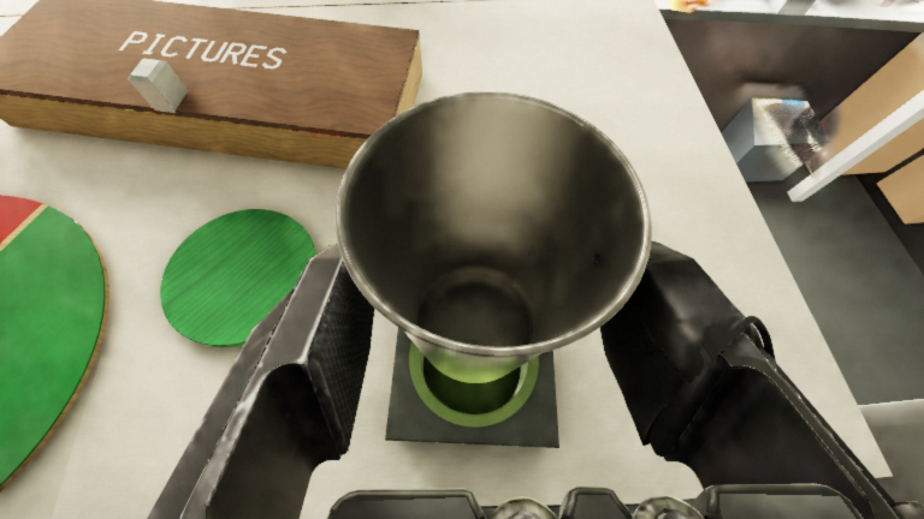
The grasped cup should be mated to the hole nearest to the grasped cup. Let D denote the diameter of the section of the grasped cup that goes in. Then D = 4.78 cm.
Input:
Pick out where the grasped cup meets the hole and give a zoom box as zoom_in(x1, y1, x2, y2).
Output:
zoom_in(280, 110, 590, 420)
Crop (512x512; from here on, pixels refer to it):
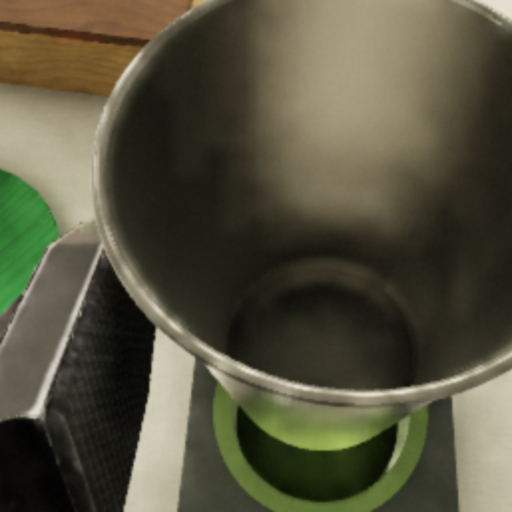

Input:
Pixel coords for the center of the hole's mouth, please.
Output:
(320, 406)

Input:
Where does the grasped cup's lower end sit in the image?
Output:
(321, 353)

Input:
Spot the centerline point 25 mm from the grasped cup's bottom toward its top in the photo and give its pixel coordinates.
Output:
(327, 315)

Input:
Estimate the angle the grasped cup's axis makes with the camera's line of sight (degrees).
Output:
17.3 degrees

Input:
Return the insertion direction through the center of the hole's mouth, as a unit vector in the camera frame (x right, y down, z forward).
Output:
[-0.02, 0.44, 0.90]

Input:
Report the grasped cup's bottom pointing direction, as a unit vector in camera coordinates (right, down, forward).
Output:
[-0.02, 0.45, 0.89]

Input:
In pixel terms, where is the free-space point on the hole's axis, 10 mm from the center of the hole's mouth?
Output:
(322, 398)

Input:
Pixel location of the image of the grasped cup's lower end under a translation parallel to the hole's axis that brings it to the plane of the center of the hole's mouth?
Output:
(315, 385)

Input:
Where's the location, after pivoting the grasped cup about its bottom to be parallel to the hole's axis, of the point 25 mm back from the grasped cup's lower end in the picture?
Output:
(328, 317)

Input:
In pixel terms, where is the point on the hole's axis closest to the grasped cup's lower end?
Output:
(328, 377)

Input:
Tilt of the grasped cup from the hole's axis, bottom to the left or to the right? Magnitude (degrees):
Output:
Right, 0.5 degrees

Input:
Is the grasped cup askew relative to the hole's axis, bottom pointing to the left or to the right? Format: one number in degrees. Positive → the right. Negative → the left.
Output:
+0.5

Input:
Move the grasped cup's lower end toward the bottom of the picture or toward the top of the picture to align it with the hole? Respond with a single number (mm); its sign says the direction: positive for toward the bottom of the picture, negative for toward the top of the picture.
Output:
+5.8

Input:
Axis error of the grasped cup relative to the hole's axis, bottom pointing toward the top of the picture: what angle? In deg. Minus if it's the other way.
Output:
-0.8

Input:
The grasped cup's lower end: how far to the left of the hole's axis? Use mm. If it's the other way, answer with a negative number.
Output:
+1.4

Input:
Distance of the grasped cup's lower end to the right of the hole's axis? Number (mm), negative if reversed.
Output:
-1.4

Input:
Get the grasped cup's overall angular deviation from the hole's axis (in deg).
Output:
0.9 degrees
